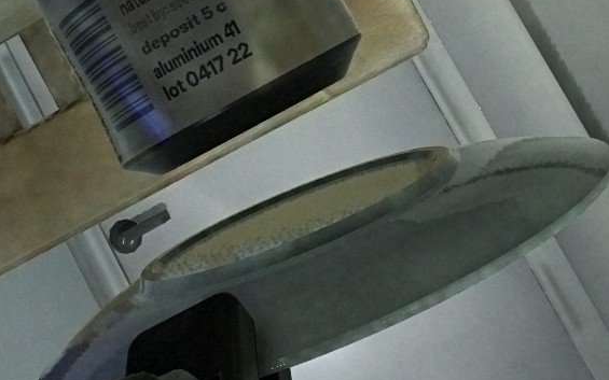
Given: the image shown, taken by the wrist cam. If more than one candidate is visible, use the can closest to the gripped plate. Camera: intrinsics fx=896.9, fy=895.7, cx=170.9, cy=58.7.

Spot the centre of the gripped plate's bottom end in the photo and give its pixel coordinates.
[291, 209]
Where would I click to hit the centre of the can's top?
[248, 128]
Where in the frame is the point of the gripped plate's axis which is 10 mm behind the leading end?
[308, 249]
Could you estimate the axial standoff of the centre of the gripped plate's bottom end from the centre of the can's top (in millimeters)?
21.7 mm
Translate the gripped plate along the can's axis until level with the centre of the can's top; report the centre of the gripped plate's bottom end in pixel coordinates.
[247, 129]
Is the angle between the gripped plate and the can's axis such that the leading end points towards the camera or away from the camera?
Towards
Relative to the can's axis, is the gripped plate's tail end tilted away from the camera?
Yes
